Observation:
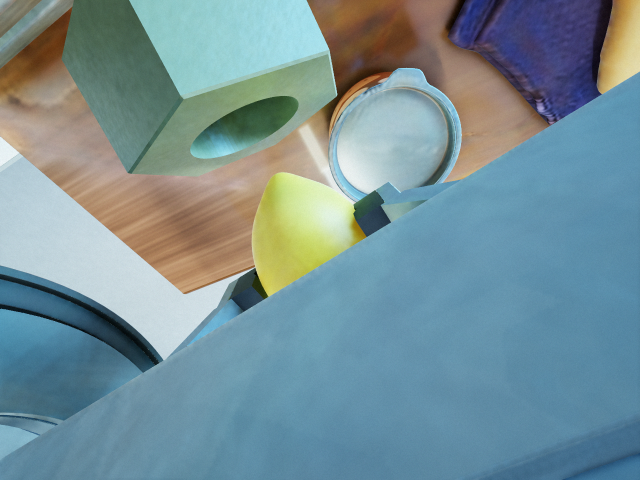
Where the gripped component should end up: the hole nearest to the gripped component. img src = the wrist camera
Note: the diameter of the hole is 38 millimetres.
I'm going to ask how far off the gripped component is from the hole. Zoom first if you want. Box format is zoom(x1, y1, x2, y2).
zoom(90, 30, 370, 310)
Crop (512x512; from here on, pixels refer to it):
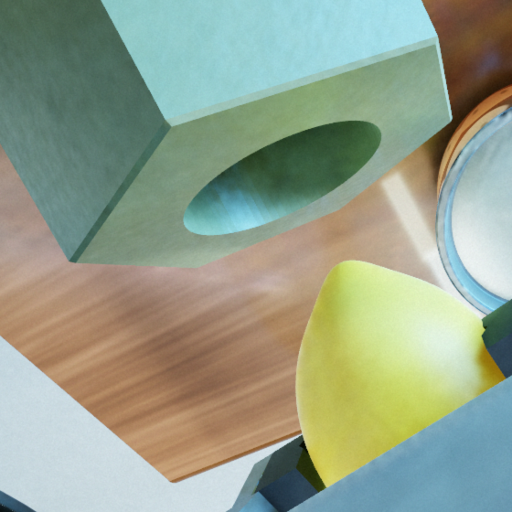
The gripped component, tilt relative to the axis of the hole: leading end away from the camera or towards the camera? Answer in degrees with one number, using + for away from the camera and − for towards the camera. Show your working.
If it were straight, the gripped component would be seen about 82° from end-on
It's seen about 80° from end-on
Its rear end leans 82 - 80 = 2° towards the camera, so its leading end points away from the camera
Answer: 2
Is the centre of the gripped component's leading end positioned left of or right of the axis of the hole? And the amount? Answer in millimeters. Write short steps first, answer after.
Leading end at (340,263), hole at (286,183)
Gap along the axis ≈ 16.6 mm
Pushed straight in, it lands at (296,178)
Its miss has a component of 11.1 px right
Scale that way ≈ 5.61 px/mm
Offset = 11.1 / 5.61 = 2.0 mm
Answer: right, 2.0 mm
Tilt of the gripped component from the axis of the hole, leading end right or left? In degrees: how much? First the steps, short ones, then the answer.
Leading end at (340,263)
30 mm back along its center line: (412,409)
If it were straight, that would be at (414,407)
The difference has a component of 2.7 px left
At about 5.32 px/mm, that's 2.7 / 5.32 = 0.5 mm
Its rear end leans asin(0.5 / 30) = 1° that way, so its leading end points right
Answer: right, 1°
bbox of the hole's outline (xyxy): [183, 120, 381, 234]
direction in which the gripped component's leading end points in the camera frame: [-0.44, -0.89, -0.08]
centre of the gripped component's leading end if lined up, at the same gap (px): (330,268)
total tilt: 2°
